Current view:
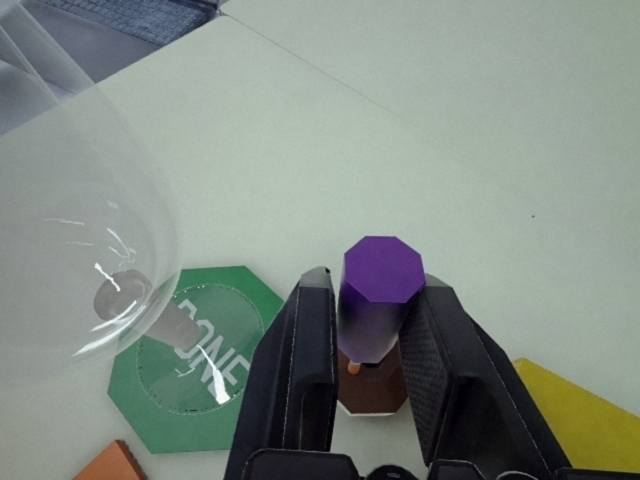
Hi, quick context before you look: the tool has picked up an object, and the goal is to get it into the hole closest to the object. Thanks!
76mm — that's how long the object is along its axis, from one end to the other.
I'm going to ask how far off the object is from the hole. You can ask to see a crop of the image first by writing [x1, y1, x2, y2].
[300, 320, 410, 430]
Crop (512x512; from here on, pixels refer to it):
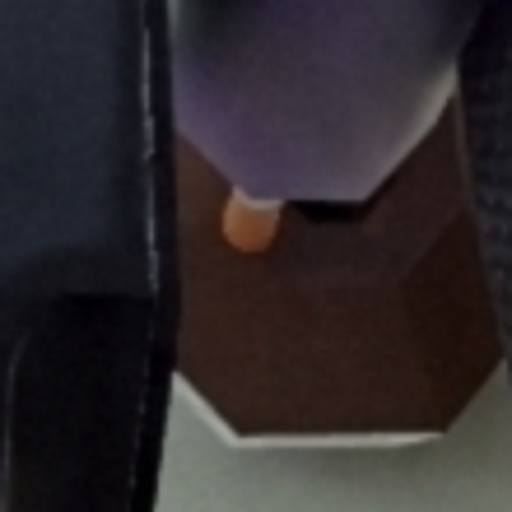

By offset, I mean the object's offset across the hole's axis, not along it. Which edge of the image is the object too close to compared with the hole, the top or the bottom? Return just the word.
bottom

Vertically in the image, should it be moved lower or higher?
Higher

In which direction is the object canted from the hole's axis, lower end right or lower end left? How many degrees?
left, 3°

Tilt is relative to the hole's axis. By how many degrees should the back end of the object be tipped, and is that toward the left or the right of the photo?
3°, toward the left.

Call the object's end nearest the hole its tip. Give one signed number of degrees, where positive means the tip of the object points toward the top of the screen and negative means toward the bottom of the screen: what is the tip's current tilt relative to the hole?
-9

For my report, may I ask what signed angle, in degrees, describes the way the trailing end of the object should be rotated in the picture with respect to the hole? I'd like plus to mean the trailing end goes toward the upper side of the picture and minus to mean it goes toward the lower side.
-9°

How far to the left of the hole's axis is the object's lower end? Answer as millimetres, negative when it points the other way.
8.0

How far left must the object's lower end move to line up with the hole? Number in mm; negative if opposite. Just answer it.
-8.0

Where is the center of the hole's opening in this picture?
(333, 154)

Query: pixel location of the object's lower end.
(247, 230)

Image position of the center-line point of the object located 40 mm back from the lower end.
(303, 45)

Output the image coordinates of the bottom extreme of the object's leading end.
(248, 255)

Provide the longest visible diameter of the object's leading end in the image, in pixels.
52 px

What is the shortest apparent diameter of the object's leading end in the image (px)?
48 px

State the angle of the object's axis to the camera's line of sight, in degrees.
18°

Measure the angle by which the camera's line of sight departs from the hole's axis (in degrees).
12°

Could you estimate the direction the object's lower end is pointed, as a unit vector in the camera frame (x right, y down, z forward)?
[-0.02, 0.60, 0.80]

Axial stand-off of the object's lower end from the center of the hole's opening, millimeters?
Can't tell exactly when looking along the axis: probably 0 to 10 mm. A side view would settle it.

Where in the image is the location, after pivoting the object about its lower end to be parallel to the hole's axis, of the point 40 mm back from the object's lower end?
(274, 138)

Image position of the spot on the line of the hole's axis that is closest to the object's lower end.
(335, 149)

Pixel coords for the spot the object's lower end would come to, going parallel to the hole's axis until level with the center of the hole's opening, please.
(246, 233)
